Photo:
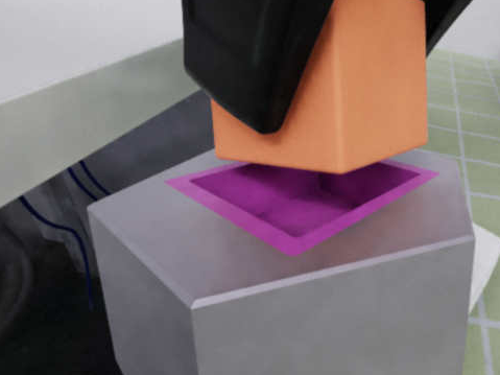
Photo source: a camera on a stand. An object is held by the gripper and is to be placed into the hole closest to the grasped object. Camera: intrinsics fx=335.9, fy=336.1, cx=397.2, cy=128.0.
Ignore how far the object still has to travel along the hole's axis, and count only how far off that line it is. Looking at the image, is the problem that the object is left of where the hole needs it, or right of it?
It's right of it.
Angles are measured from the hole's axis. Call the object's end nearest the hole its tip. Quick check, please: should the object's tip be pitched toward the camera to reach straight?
No
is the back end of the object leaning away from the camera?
yes
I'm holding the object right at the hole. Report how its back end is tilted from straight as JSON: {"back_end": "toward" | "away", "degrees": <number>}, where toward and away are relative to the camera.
{"back_end": "away", "degrees": 8}
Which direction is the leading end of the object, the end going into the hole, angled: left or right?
right
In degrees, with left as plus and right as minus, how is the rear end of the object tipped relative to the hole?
+2°
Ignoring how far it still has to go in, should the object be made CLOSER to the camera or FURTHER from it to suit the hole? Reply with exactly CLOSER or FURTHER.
CLOSER
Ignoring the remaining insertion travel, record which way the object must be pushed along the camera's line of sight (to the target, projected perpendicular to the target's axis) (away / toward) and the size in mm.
Toward, 1 mm
